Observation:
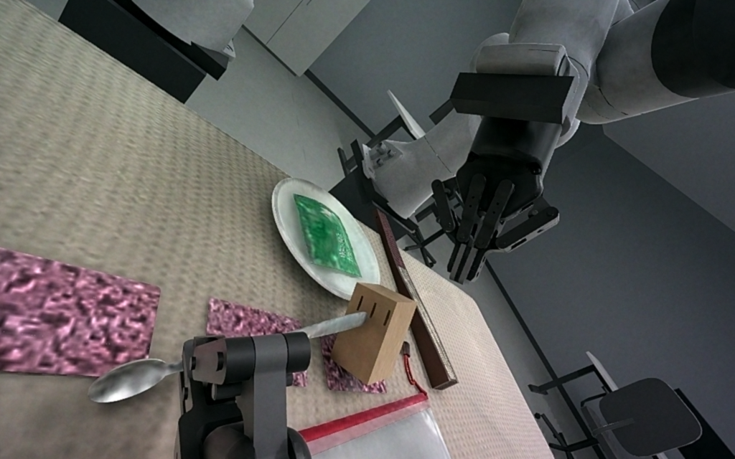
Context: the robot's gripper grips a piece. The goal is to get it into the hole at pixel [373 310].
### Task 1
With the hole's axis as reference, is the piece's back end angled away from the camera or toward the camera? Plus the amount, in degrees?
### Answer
Away, 8°
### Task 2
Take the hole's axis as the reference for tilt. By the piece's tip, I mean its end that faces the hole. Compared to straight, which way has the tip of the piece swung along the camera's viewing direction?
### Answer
Toward the camera
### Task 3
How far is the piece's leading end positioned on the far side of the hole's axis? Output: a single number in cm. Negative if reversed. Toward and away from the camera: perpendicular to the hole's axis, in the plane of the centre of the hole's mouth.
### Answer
0.3
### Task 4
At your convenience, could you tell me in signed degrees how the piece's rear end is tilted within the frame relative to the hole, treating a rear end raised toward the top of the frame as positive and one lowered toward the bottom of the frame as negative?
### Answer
-7°
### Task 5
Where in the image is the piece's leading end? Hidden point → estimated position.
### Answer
x=367, y=317
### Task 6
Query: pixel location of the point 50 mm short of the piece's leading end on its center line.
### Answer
x=324, y=328
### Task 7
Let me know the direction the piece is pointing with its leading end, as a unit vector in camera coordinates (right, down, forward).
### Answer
[0.64, 0.05, 0.77]
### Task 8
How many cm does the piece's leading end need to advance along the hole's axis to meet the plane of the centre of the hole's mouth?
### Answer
0.4 cm
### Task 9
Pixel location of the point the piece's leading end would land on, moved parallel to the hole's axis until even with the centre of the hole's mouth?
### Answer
x=370, y=317
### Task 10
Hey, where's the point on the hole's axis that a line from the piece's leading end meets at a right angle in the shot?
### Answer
x=370, y=310
